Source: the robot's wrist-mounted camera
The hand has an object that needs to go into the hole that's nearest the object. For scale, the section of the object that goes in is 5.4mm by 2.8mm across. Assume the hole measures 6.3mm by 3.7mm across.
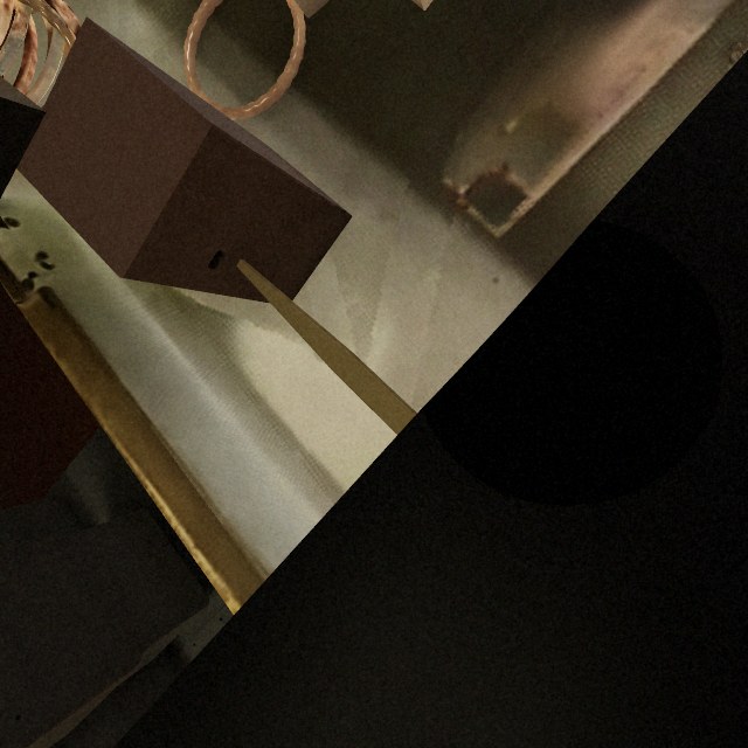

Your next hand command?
Shift the object 4 mm toward the bottom of the picture and 3 mm away from the viewer. Then slide it straight in.

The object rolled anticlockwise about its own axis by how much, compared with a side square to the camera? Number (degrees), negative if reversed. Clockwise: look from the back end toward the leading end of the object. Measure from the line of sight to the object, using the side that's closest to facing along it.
19
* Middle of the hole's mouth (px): [216, 259]
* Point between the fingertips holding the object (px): [547, 556]
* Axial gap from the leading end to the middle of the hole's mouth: 8 mm
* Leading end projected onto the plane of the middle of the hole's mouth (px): [221, 245]
